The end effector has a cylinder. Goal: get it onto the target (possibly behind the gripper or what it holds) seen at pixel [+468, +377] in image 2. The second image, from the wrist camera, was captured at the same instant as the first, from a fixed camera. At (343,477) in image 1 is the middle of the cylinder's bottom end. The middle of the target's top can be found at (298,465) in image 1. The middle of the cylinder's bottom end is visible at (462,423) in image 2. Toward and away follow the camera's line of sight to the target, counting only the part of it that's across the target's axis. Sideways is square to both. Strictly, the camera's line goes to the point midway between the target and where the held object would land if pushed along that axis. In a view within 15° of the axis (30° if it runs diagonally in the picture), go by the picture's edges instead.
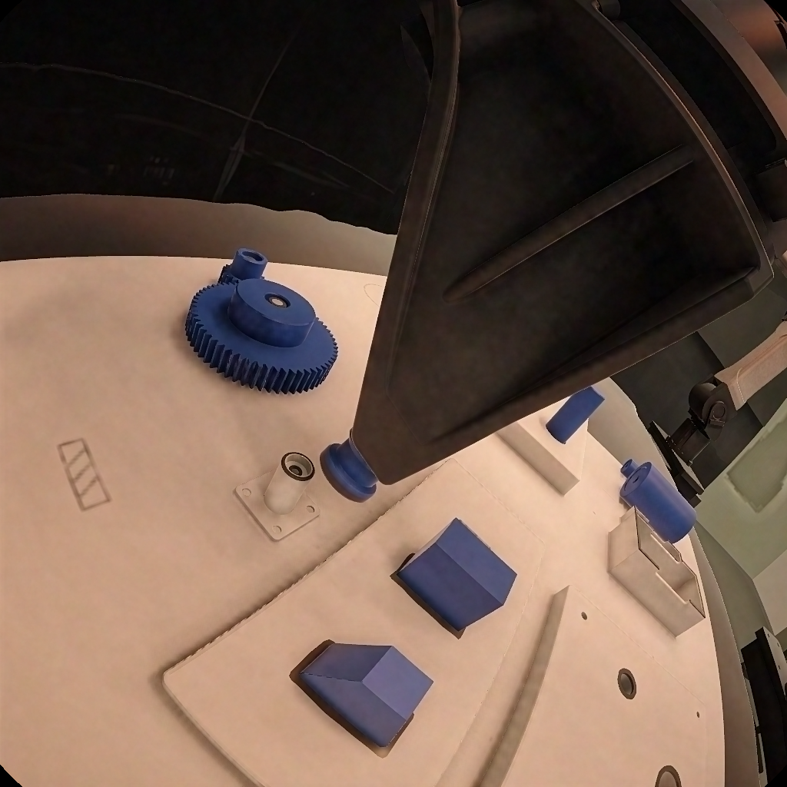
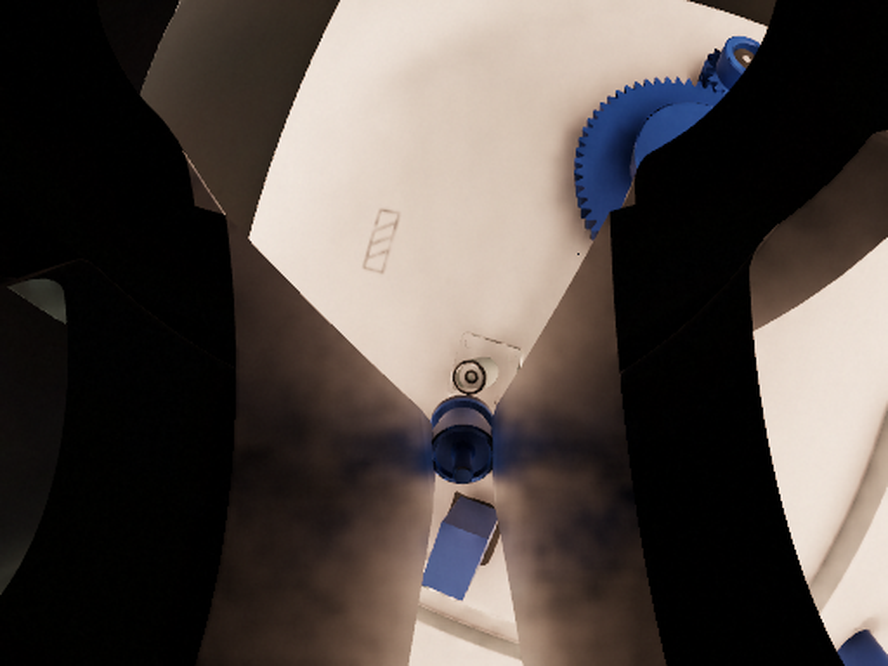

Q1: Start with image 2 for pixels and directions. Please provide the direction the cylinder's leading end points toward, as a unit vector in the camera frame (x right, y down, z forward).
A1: [0.04, -0.21, 0.98]
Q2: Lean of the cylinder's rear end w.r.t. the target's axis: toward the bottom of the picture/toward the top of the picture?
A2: Down
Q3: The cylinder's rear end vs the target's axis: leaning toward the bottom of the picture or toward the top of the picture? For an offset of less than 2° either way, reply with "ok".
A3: Down
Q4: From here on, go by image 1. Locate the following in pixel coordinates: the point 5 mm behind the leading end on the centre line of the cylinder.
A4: (358,463)
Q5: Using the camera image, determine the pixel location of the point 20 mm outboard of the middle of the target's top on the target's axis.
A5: (334,402)
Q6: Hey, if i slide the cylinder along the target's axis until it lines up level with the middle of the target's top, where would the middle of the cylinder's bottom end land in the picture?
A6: (333,490)
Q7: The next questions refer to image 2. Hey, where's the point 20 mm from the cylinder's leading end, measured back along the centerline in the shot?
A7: (462,469)
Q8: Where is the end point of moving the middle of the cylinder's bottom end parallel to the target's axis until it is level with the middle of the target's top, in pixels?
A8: (468,418)
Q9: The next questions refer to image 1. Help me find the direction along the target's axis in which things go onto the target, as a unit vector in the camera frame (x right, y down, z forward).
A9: [-0.50, 0.73, 0.46]
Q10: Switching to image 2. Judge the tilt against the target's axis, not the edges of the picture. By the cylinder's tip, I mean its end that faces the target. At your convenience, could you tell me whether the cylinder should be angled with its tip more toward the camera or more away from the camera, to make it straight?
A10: Toward
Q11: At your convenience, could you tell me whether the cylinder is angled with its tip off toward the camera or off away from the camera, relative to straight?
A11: Away
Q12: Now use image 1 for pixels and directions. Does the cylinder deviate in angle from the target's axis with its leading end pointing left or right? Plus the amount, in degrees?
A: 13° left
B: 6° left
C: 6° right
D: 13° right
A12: A
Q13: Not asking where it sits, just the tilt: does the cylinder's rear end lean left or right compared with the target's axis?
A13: Right
